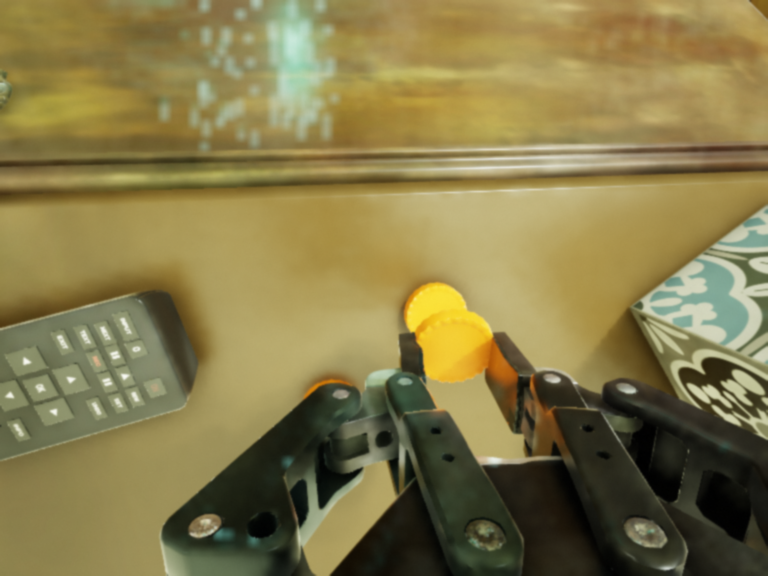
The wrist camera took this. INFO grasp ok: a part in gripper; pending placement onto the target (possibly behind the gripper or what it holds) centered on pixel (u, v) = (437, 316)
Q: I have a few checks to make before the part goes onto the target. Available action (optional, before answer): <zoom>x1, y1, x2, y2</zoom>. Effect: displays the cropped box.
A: <zoom>350, 240, 520, 410</zoom>
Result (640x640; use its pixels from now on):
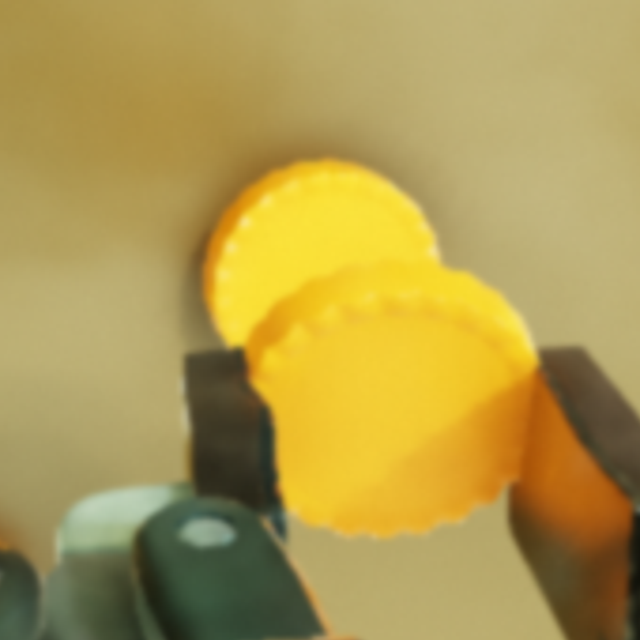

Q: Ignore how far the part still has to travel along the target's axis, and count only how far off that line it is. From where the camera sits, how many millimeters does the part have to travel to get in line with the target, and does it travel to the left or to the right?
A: 8.3 mm, to the right

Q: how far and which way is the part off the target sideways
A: 8.3 mm left

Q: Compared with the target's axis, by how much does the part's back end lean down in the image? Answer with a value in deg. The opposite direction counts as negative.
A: 14.9

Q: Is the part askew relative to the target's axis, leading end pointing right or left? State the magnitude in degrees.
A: right, 8.7°

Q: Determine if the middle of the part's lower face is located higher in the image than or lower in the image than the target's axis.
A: higher

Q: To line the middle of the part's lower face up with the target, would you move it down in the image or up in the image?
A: down

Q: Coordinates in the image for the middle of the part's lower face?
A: (382, 382)

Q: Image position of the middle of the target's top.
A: (328, 286)

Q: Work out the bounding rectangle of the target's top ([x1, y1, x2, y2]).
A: [216, 172, 442, 394]

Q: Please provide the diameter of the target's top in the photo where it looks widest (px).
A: 236 px

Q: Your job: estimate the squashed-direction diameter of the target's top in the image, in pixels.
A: 212 px

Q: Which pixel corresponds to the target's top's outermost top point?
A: (332, 171)

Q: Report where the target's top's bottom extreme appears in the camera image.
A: (324, 395)

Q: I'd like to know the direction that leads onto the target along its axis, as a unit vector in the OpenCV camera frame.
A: [-0.17, -0.27, 0.95]

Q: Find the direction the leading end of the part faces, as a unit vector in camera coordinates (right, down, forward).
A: [-0.01, -0.51, 0.86]

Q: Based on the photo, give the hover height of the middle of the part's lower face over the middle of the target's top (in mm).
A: 46.7 mm

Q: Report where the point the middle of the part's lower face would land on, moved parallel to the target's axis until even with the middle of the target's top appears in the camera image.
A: (270, 246)

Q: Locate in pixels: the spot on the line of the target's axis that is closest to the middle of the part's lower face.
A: (453, 430)
